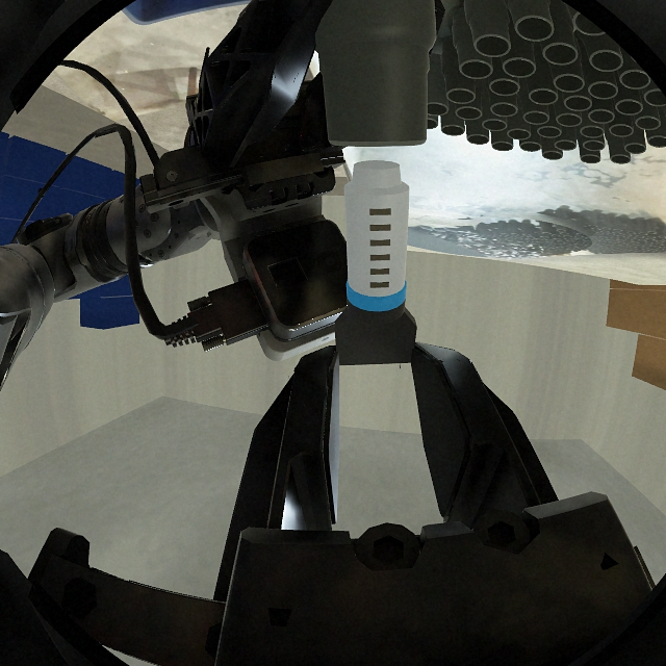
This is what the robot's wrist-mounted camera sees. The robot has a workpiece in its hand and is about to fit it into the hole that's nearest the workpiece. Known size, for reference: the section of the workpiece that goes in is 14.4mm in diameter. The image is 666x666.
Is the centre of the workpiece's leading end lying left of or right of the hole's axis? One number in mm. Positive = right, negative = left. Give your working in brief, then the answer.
Leading end at [376, 164], hole at [377, 141]
Gap along the axis ≈ 5.1 mm
Pushed straight in, it lands at [375, 141]
Its miss has a component of 1.8 px left
Scale that way ≈ 4.7 px/mm
Offset = 1.8 / 4.7 = 0.4 mm
Answer: -0.4
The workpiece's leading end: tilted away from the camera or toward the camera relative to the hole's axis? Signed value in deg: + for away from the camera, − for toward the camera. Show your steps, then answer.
Leading end at [376, 164]
50 mm back along its center line: [375, 340]
If it were straight, that would be at [378, 345]
The difference has a component of 4.9 px away from the camera
At about 2.17 px/mm, that's 4.9 / 2.17 = 2.3 mm
Its rear end leans asin(2.3 / 50) = 3° that way, so its leading end points toward the camera
Answer: -3
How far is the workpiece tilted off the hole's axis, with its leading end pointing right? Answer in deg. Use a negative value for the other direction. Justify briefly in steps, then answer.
Leading end at [376, 164]
50 mm back along its center line: [375, 340]
If it were straight, that would be at [378, 345]
The difference has a component of 3.2 px left
At about 3.45 px/mm, that's 3.2 / 3.45 = 0.9 mm
Its rear end leans asin(0.9 / 50) = 1° that way, so its leading end points right
Answer: 1
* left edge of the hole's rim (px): [334, 143]
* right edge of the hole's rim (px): [420, 142]
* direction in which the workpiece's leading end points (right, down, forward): [-0.06, -0.77, -0.64]
